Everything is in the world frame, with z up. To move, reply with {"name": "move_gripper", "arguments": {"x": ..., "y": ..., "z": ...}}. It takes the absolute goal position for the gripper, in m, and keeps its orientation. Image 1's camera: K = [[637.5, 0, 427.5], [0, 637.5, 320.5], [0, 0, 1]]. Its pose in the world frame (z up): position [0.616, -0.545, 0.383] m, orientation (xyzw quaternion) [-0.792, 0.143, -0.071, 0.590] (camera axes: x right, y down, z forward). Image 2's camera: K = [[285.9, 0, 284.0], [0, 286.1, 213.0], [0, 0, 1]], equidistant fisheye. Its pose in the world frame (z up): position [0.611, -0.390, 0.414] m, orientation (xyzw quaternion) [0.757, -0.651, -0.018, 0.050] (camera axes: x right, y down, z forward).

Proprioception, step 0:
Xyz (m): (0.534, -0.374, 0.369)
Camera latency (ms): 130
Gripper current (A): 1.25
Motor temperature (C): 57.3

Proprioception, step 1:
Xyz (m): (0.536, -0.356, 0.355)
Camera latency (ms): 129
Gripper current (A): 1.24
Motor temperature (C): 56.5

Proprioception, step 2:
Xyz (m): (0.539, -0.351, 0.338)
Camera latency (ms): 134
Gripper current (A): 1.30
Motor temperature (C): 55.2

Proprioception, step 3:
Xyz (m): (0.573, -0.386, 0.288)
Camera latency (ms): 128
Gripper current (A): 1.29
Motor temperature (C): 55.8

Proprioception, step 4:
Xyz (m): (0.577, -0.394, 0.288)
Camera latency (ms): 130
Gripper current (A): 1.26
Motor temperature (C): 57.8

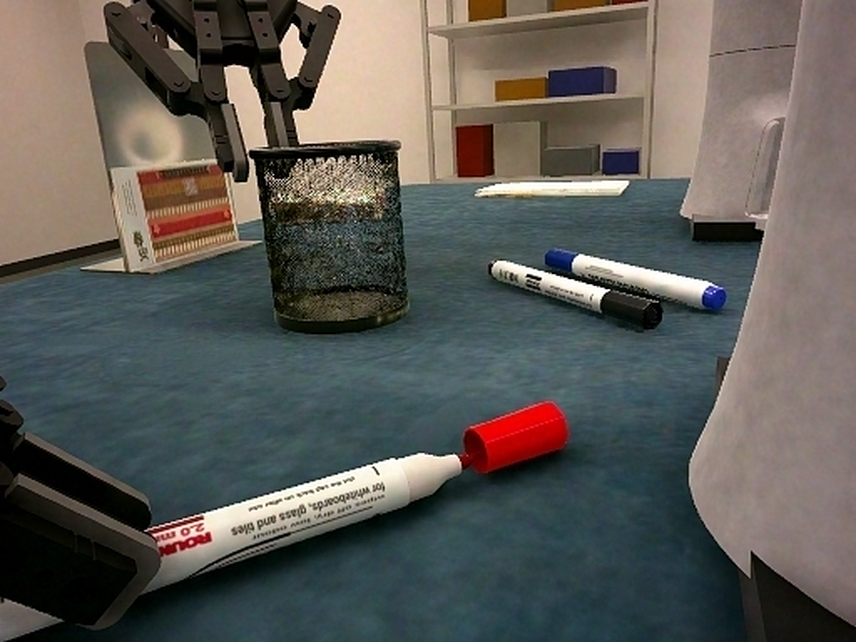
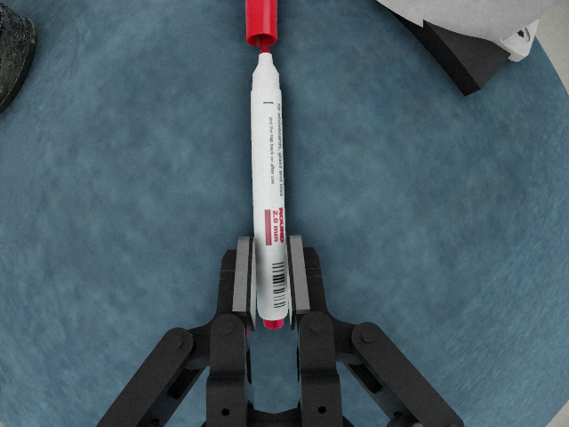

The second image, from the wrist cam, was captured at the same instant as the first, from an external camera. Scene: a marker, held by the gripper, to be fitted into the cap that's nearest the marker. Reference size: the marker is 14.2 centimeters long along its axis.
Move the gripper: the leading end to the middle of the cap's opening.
{"name": "move_gripper", "arguments": {"x": 0.579, "y": -0.392, "z": 0.290}}

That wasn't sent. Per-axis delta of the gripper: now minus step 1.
(0.041, -0.038, -0.067)
